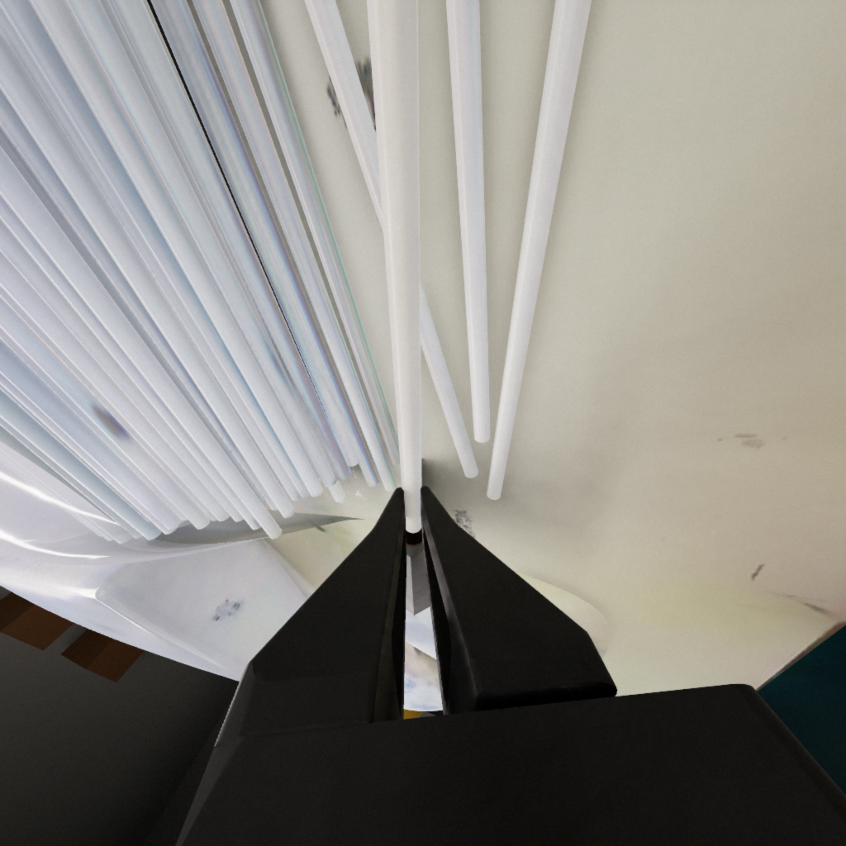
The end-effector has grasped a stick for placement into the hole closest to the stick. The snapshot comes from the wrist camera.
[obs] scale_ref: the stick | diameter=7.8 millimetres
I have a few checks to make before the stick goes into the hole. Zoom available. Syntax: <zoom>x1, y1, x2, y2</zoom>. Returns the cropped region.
<zoom>370, 470, 470, 570</zoom>
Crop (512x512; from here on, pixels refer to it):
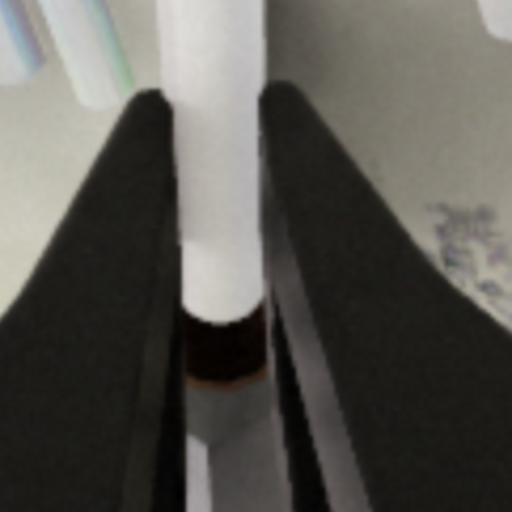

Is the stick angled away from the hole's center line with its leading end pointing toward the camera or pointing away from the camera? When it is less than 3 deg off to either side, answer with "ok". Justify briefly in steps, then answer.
If it were straight, the stick would be seen about 34° from end-on
It's seen about 33° from end-on
Its rear end leans 34 - 33 = 1° toward the camera, so its leading end points away from the camera
=> ok

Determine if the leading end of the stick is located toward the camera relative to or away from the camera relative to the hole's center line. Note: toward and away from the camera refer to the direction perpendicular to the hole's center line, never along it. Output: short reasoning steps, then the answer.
Leading end at x=221, y=285, hole at x=220, y=322
Gap along the axis ≈ 3.1 mm
Pushed straight in, it lands at x=222, y=305
Its miss has a component of 16.4 px away from the camera
Scale that way ≈ 10.19 px/mm
Offset = 16.4 / 10.19 = 1.6 mm
=> away

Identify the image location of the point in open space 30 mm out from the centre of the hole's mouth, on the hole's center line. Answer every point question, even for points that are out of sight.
x=209, y=92

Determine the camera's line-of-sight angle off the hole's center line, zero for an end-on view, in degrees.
33 deg

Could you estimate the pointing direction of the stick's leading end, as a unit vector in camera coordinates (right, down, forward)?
[0.00, 0.80, 0.60]

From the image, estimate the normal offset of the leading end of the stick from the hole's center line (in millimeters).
1.6 mm
